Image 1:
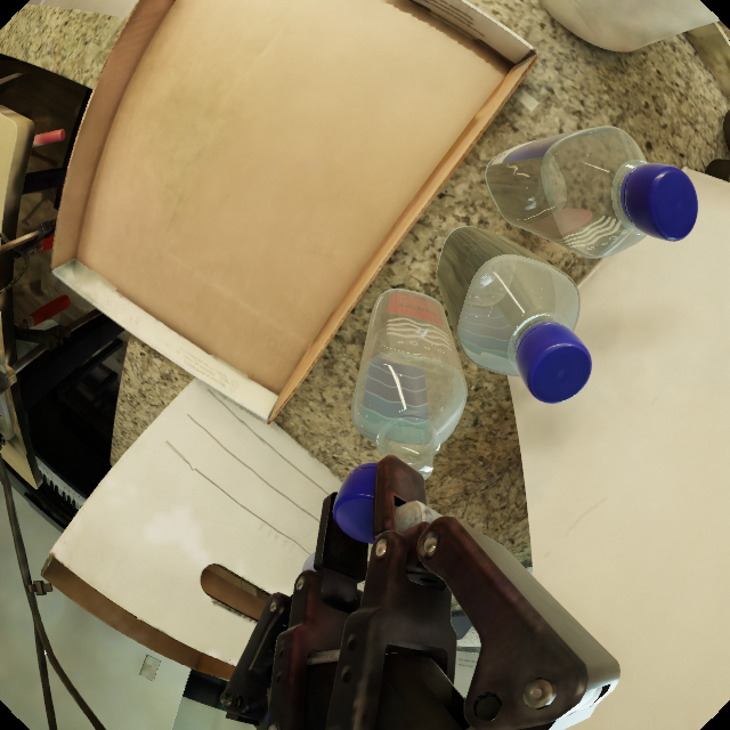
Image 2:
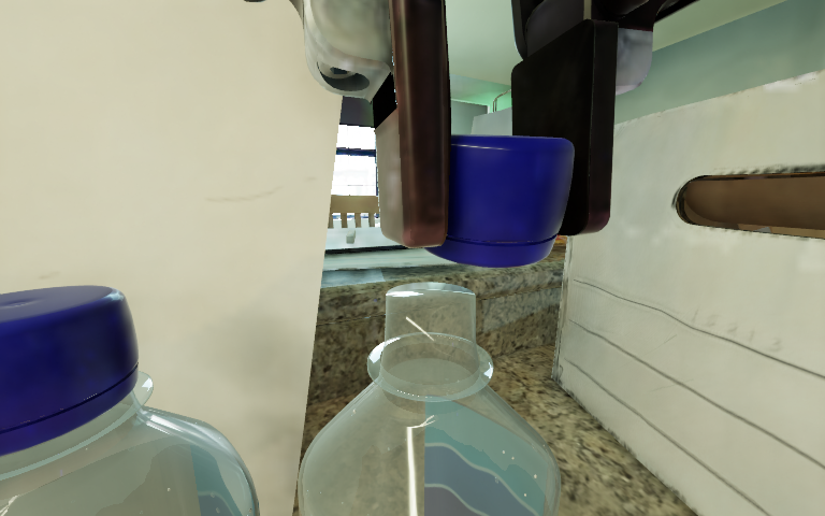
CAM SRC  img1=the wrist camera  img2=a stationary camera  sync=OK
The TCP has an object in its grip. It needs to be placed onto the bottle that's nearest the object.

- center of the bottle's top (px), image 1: x=408, y=469
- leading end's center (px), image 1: x=378, y=487
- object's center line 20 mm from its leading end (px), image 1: x=368, y=519
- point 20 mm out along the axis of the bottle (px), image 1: x=408, y=502
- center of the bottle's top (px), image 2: x=430, y=293
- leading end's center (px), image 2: x=480, y=242
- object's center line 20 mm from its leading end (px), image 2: x=492, y=145
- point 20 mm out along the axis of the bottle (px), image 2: x=431, y=215
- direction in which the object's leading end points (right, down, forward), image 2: [-0.03, 0.92, 0.38]
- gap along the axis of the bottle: 14.5 mm
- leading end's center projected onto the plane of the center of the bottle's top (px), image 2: x=478, y=305
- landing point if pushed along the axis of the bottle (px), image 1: x=380, y=463
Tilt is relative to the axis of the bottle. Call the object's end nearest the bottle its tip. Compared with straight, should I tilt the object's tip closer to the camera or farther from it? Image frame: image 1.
Closer to the camera.
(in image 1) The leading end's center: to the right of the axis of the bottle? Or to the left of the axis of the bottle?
left
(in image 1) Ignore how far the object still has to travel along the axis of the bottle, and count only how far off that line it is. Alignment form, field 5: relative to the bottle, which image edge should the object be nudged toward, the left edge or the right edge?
Right edge
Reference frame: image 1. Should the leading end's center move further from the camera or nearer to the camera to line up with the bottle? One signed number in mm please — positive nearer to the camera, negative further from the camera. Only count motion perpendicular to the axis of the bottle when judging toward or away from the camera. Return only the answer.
-3.1
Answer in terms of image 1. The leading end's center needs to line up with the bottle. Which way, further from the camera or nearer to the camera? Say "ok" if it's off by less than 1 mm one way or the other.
further
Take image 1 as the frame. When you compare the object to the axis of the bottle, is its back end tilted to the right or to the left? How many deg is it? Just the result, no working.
left, 7.0°
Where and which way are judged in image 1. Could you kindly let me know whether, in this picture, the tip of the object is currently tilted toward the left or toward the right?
The tip is tilted toward the right.
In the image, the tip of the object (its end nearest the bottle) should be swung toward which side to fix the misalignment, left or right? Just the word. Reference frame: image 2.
right
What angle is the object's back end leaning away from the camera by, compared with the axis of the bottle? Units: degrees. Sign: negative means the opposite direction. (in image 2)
-11.4
